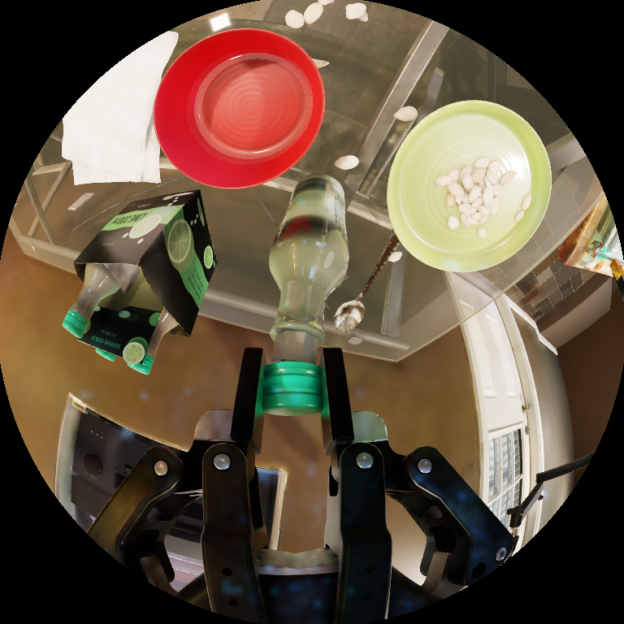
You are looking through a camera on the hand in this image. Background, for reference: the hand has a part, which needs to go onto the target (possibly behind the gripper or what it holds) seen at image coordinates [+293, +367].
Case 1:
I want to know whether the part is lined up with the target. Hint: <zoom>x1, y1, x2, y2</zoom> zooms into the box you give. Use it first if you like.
<zoom>240, 310, 340, 410</zoom>
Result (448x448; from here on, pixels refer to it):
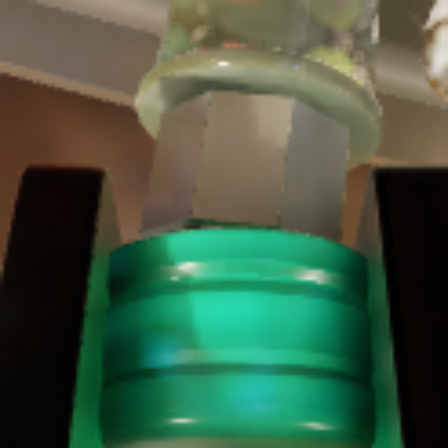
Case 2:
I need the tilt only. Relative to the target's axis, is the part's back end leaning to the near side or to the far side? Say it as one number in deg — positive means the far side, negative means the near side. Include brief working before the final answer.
If it were straight, the part would be seen about 72° from end-on
It's seen about 71° from end-on
Its back end leans 72 - 71 = 1° to the near side, so its leading end points to the far side
Answer: -1
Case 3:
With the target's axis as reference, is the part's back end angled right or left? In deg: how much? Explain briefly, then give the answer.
Leading end at [235, 276]
10 mm back along its center line: [236, 382]
If it were straight, that would be at [221, 382]
The difference has a component of 14.7 px right
At about 11.44 px/mm, that's 14.7 / 11.44 = 1.3 mm
Its back end leans asin(1.3 / 10) = 7° that way, so its leading end points left
Answer: 7° right
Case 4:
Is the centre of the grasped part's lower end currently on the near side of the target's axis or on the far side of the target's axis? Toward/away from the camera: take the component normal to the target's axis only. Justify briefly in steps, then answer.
Leading end at [235, 276], target at [241, 257]
Gap along the axis ≈ 3.7 mm
Pushed straight on, it lands at [240, 239]
Its miss has a component of 18.2 px to the near side
Scale that way ≈ 3.44 px/mm
Offset = 18.2 / 3.44 = 5.3 mm
Answer: near side
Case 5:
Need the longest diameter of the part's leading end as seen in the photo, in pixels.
280
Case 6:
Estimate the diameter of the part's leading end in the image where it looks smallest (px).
91
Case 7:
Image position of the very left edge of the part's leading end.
[95, 272]
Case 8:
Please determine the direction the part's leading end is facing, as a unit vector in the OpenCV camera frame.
[-0.04, -0.82, 0.57]
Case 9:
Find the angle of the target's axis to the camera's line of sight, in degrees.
71
